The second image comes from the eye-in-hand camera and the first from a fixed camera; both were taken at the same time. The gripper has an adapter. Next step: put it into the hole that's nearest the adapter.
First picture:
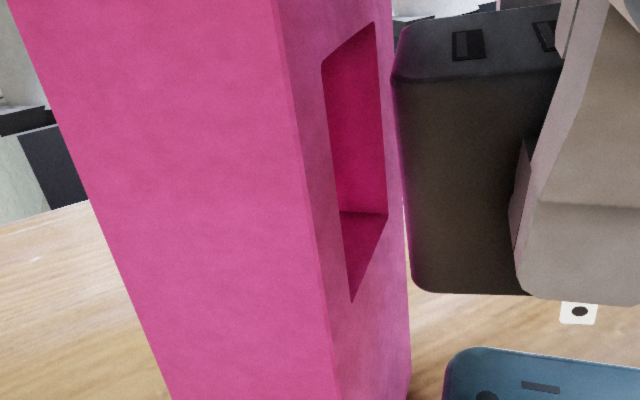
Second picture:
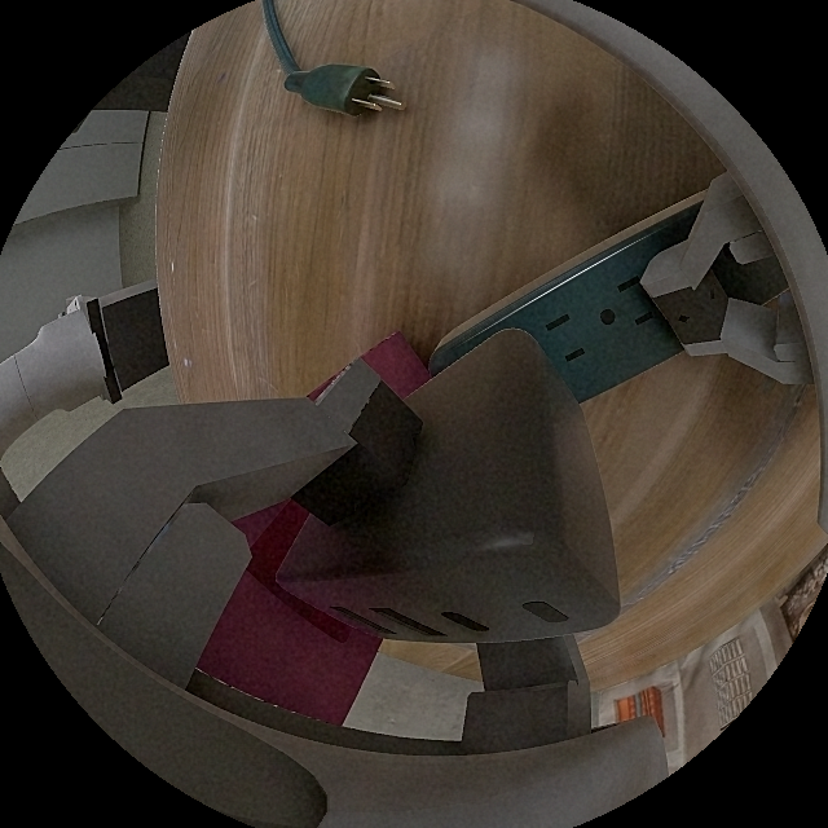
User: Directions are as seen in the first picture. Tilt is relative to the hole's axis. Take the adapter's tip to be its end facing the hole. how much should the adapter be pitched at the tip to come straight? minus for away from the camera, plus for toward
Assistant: -5°

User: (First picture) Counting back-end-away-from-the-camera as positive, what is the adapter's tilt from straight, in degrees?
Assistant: 5 degrees

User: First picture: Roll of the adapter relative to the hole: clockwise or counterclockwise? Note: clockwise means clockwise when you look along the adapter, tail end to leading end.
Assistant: counterclockwise

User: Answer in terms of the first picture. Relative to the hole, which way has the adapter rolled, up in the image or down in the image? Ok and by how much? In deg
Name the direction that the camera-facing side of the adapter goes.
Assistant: 7° down

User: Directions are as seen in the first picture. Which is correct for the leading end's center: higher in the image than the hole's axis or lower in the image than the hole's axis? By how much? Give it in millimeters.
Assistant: 0 mm
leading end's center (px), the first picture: (405, 159)
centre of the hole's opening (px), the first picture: (363, 159)
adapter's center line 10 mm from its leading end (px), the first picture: (459, 156)
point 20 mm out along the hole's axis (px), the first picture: (469, 161)
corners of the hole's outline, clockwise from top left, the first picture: (319, 61), (374, 18), (388, 216), (351, 305)
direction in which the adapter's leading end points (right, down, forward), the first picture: [-0.96, 0.03, 0.28]
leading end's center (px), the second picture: (360, 534)
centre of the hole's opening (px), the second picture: (340, 537)
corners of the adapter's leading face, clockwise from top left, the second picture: (353, 442), (419, 498), (372, 637), (272, 583)
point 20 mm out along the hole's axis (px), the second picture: (396, 527)
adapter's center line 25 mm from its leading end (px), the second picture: (437, 509)
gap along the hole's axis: 8 mm
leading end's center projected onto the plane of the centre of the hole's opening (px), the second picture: (339, 538)
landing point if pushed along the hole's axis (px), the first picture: (363, 158)
